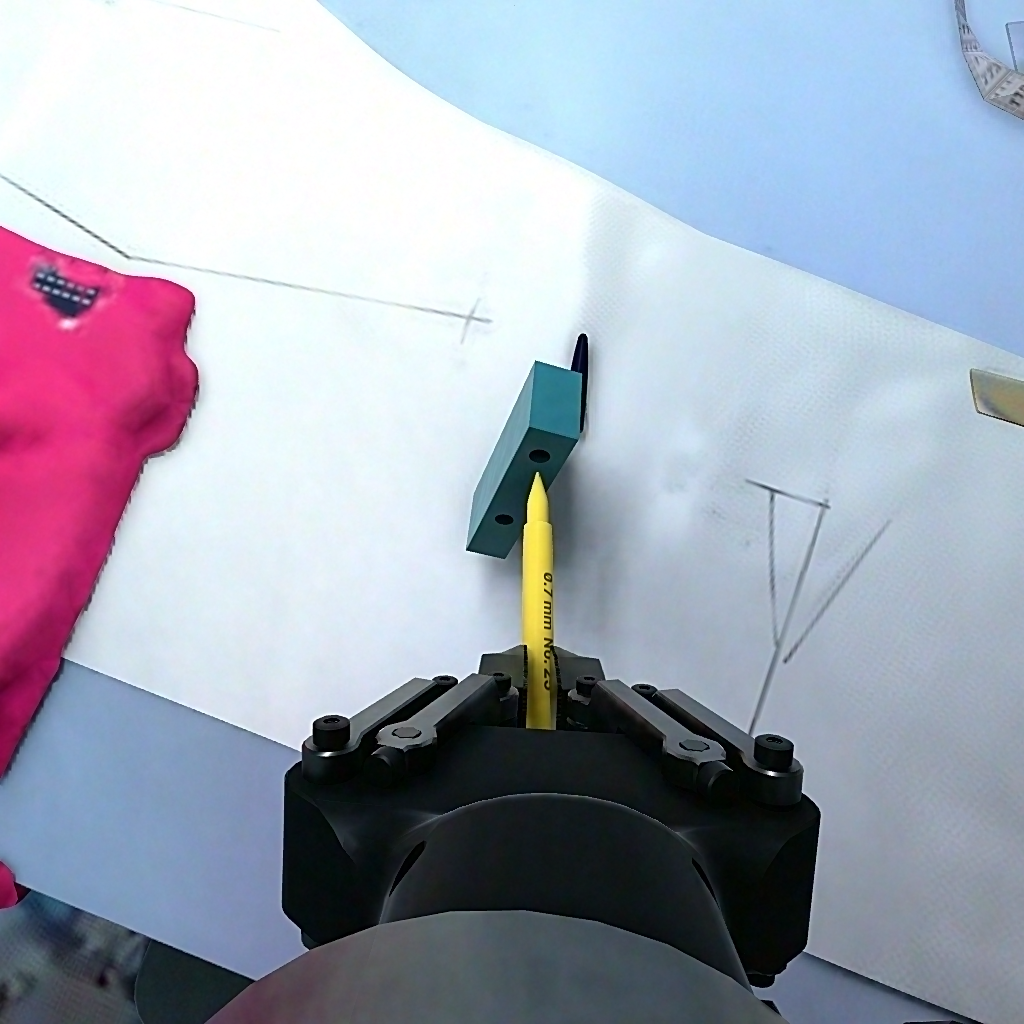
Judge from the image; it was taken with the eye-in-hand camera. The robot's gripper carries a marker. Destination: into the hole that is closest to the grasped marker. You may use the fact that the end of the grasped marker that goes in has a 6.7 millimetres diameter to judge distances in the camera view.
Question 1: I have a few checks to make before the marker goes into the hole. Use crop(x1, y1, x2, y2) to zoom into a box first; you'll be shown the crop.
crop(470, 410, 600, 540)
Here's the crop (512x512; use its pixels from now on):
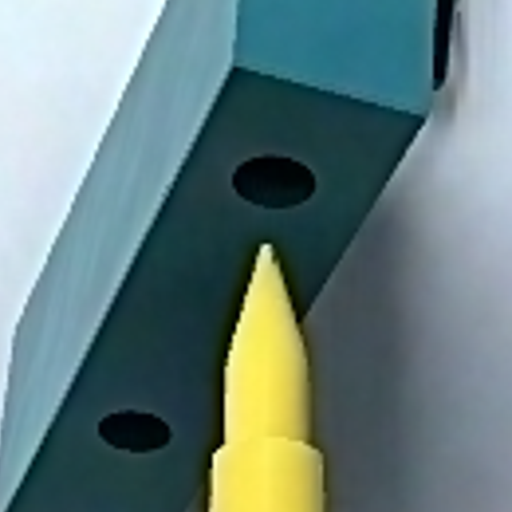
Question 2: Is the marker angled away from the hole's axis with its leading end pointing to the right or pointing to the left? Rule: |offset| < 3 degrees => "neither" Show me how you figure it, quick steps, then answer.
Leading end at (267, 243)
20 mm back along its center line: (267, 438)
If it were straight, that would be at (252, 419)
The difference has a component of 16.1 px to the right
At about 11.04 px/mm, that's 16.1 / 11.04 = 1.5 mm
Its back end leans asin(1.5 / 20) = 4° that way, so its leading end points to the left
Answer: left
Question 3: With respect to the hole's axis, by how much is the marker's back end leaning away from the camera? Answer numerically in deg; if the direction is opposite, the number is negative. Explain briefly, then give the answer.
If it were straight, the marker would be seen about 53° from end-on
It's seen about 63° from end-on
Its back end leans 63 - 53 = 10° further from the camera, so its leading end points nearer to the camera
Answer: 10
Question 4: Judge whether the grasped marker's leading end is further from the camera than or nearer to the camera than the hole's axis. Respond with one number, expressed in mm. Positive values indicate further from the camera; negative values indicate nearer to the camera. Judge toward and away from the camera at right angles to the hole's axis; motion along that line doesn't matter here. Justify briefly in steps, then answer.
Leading end at (267, 243), hole at (274, 182)
Gap along the axis ≈ 2.4 mm
Pushed straight in, it lands at (268, 223)
Its miss has a component of 40.9 px further from the camera
Scale that way ≈ 6.59 px/mm
Offset = 40.9 / 6.59 = 6.2 mm
Answer: 6.2
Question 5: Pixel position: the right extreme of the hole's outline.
(316, 185)
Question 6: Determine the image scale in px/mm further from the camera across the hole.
6.7
